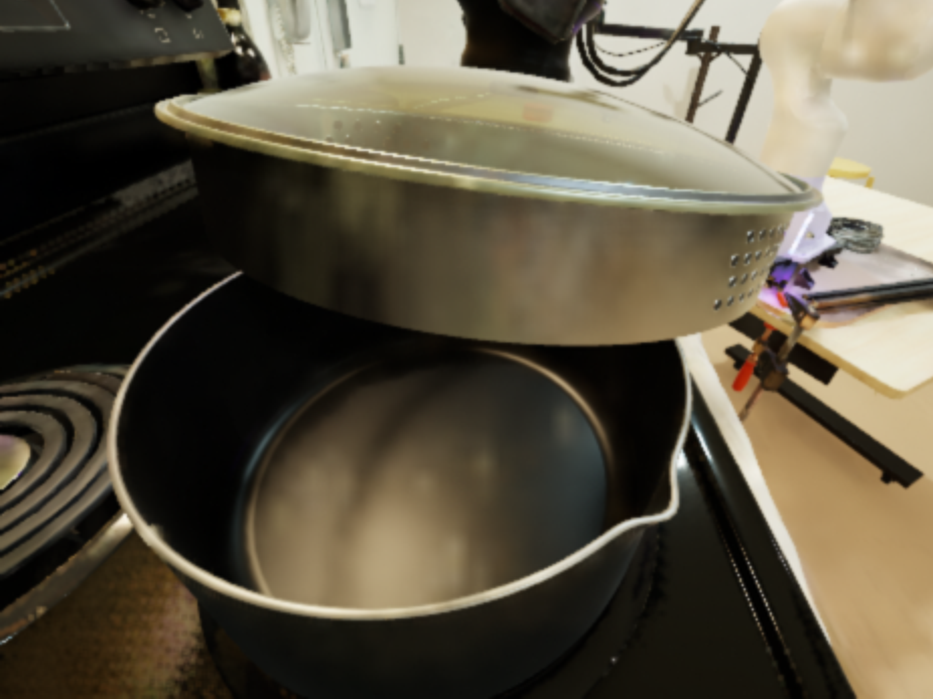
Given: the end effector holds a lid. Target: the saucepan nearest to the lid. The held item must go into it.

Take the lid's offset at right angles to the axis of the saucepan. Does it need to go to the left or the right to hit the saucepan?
left
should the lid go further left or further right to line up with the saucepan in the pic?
further left
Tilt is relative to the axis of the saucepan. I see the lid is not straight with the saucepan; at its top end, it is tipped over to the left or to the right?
It is tipped to the right.
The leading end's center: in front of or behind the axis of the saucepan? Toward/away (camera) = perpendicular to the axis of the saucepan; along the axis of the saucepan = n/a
Behind
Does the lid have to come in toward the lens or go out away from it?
in
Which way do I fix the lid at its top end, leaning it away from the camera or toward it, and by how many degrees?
Toward the camera, 8°
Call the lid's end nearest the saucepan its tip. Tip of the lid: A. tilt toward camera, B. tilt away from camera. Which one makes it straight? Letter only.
B
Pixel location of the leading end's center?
(499, 219)
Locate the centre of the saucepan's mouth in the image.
(433, 327)
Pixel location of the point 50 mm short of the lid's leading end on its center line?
(514, 81)
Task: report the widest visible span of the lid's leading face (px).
556 px
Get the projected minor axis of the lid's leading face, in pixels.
161 px
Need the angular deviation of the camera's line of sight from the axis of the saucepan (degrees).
53°
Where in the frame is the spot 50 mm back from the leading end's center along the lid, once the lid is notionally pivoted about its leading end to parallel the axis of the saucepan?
(505, 81)
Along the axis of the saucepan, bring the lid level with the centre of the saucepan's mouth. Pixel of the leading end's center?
(495, 297)
